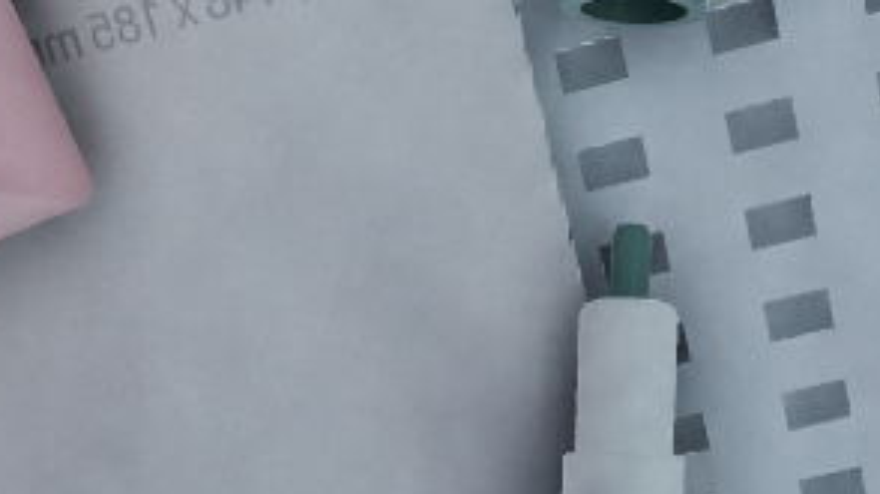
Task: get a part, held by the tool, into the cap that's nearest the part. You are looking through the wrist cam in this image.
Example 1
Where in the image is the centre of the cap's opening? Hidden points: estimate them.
[634, 10]

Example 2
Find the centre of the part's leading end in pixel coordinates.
[631, 222]

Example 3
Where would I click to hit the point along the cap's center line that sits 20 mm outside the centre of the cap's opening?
[627, 234]

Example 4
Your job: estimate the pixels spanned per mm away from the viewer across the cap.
2.7

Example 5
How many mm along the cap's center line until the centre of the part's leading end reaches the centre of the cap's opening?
19 mm

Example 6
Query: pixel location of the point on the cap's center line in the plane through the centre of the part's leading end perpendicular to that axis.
[628, 219]

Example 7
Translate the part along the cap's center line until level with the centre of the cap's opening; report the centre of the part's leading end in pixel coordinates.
[637, 18]

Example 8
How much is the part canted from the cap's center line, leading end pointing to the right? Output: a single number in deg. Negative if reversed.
0

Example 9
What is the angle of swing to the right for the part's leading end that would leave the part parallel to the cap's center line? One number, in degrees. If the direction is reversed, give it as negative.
0

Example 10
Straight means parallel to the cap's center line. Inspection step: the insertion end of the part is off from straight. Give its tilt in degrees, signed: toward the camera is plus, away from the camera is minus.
-8°

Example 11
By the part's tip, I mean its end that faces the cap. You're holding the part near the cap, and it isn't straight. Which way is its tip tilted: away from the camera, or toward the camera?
away

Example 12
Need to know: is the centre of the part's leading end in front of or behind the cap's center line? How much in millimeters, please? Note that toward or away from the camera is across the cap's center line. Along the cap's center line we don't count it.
3 mm behind
